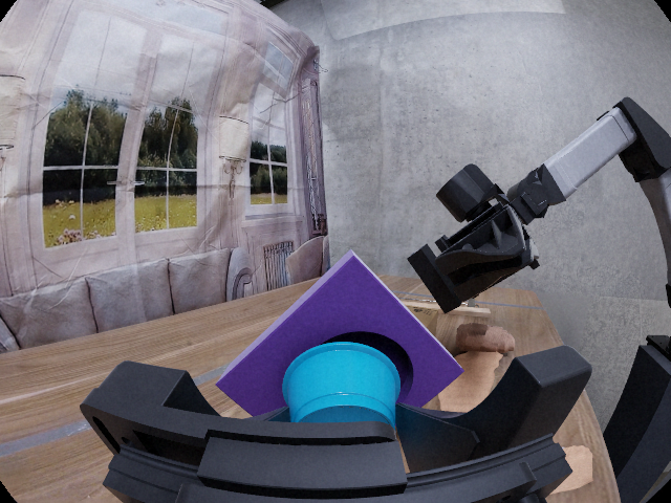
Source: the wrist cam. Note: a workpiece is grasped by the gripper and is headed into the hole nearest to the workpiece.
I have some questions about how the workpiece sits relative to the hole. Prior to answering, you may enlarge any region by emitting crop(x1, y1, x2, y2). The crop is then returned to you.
crop(240, 230, 500, 490)
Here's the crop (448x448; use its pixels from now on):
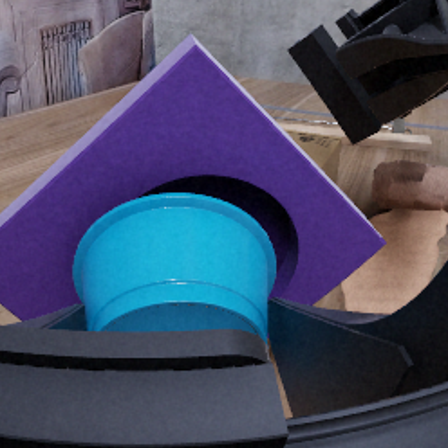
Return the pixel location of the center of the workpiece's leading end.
(174, 276)
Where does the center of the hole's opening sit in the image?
(203, 262)
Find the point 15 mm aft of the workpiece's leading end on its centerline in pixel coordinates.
(176, 303)
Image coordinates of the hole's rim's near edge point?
(197, 175)
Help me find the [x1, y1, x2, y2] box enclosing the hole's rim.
[105, 175, 298, 333]
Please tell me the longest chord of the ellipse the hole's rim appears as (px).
194
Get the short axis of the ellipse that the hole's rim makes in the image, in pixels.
156
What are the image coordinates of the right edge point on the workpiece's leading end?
(275, 265)
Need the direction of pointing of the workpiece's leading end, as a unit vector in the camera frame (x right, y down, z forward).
[-0.01, -0.21, 0.98]
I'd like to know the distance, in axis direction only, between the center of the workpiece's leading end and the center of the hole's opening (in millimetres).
8.8
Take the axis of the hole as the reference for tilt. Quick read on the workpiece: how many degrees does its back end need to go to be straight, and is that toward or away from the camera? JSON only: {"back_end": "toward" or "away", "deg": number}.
{"back_end": "toward", "deg": 6}
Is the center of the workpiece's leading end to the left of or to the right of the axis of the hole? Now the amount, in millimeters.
11.1 mm left
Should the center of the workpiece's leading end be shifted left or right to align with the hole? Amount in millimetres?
11.1 mm right
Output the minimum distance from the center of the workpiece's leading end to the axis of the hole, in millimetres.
11.1
